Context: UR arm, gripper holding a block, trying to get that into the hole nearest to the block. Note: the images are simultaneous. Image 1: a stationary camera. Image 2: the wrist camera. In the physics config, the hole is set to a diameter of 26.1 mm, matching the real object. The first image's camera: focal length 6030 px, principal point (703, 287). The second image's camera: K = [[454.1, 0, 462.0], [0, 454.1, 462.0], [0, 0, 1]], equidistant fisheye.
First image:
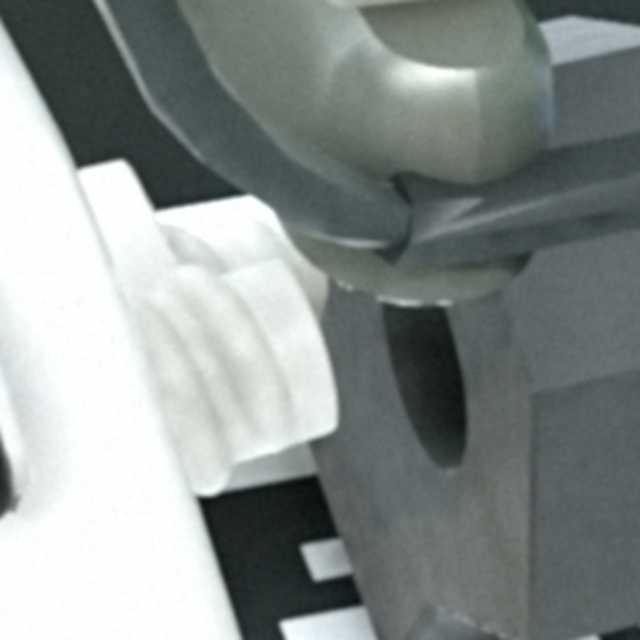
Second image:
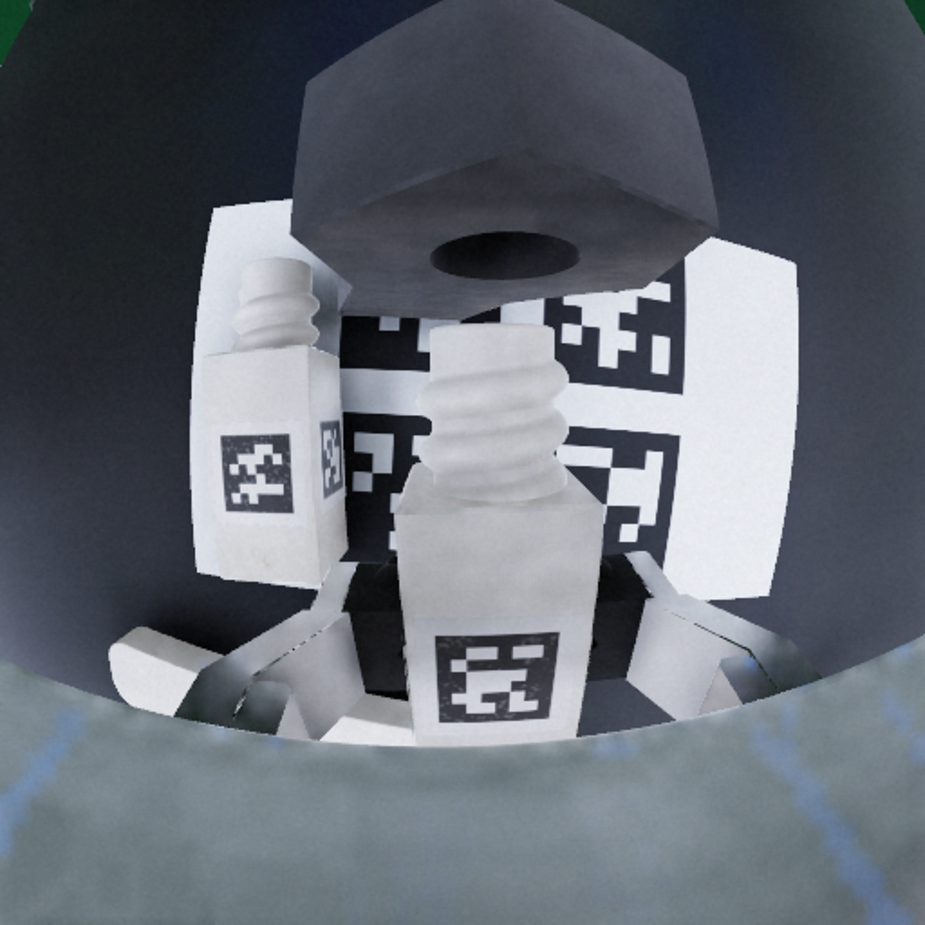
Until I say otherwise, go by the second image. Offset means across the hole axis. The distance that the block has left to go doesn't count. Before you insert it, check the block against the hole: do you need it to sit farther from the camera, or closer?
Farther
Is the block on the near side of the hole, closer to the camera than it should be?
Yes
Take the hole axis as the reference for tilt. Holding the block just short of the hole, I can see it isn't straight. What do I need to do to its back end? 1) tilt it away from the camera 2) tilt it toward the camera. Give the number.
2
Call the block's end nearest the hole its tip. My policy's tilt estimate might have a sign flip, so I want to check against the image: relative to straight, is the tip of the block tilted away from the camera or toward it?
The tip is tilted toward the camera.
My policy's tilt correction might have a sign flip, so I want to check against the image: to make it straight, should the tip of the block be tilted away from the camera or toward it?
The tip should be tilted away from the camera.
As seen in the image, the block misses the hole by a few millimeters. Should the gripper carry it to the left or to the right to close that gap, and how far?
To the right, 3 mm
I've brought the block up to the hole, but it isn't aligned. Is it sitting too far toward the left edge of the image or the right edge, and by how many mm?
The left edge, 3 mm
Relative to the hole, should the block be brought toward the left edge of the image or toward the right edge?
It should be brought toward the right edge.
